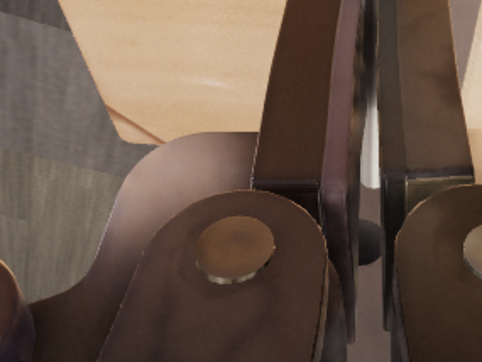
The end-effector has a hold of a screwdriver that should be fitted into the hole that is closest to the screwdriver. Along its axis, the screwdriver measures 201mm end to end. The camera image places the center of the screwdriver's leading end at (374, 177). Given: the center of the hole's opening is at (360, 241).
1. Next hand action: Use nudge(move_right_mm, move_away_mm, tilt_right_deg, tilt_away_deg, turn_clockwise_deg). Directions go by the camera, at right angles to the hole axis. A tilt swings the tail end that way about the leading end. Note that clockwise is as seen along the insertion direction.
nudge(-2.8, 0.1, -1, -3, 0)

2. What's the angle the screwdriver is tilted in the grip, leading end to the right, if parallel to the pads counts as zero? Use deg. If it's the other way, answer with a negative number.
2

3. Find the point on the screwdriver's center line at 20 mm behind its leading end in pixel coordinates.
(370, 85)

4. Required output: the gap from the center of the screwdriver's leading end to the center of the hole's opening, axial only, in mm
19.6 mm

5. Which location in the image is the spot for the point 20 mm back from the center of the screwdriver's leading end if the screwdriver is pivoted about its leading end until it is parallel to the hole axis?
(369, 92)

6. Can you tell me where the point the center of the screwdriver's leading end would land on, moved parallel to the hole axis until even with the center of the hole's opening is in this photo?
(377, 240)

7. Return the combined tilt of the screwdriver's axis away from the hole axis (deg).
4°
